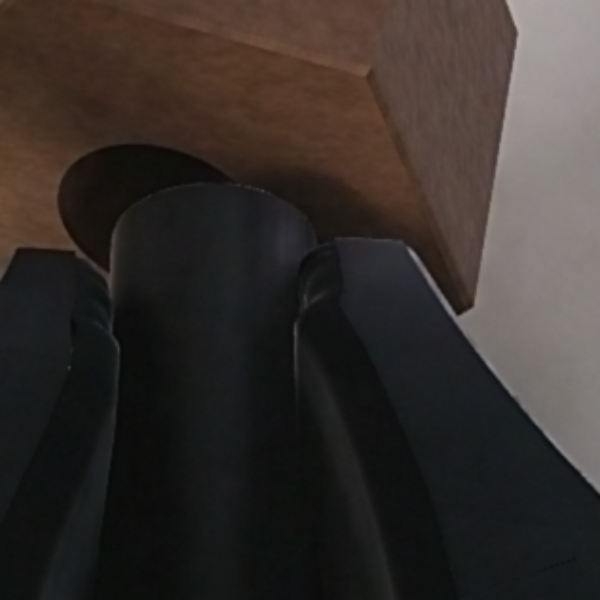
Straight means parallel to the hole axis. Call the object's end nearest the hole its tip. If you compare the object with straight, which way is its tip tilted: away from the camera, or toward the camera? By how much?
Toward the camera, 5 degrees
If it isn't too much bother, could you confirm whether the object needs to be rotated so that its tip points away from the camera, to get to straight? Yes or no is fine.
Yes
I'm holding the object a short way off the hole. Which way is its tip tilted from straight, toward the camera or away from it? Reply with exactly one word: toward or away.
toward
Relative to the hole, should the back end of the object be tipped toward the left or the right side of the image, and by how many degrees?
Toward the left side, 15 degrees
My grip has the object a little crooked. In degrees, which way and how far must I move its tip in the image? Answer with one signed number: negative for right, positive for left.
-15°
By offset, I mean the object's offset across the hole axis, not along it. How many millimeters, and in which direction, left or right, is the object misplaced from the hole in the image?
4 mm, right
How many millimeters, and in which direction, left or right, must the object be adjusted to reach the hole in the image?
4 mm, left
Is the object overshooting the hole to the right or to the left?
right
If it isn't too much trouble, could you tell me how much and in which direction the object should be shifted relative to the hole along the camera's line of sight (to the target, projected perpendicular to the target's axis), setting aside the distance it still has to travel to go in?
7 mm away from the camera
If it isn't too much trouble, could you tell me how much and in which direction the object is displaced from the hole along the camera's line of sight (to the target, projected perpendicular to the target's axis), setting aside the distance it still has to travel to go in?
7 mm toward the camera
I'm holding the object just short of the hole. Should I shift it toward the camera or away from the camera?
I should shift it away from the camera.
